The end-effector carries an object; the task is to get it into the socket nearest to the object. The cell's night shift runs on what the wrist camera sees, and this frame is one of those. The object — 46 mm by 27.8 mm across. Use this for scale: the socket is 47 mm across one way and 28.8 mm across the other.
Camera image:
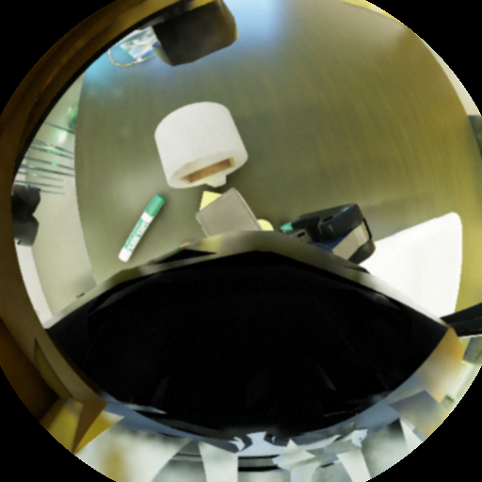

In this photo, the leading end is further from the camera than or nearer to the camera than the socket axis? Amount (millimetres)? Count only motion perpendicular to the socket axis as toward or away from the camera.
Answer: Unclear from this view: probably between 6.0 mm nearer and 8.0 mm further. A closer look or another angle would help.
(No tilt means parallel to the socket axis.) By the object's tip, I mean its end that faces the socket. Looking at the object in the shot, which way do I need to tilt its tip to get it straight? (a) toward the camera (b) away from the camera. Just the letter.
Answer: a
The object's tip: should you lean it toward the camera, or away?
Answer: toward
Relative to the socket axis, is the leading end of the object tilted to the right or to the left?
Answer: Left
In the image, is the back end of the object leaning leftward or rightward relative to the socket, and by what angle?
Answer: Rightward, 12°
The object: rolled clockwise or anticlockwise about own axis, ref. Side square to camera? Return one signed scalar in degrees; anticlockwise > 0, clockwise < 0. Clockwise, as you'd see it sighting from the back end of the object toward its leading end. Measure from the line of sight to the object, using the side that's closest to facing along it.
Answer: 10
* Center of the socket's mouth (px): [208, 171]
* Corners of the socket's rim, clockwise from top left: [182, 177], [229, 158], [232, 166], [191, 182]
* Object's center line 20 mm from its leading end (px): [227, 219]
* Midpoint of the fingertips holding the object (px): [248, 253]
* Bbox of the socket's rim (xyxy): [182, 158, 232, 182]
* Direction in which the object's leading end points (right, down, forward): [-0.53, -0.85, 0.06]
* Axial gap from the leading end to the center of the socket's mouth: 32.3 mm
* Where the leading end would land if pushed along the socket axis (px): [207, 173]
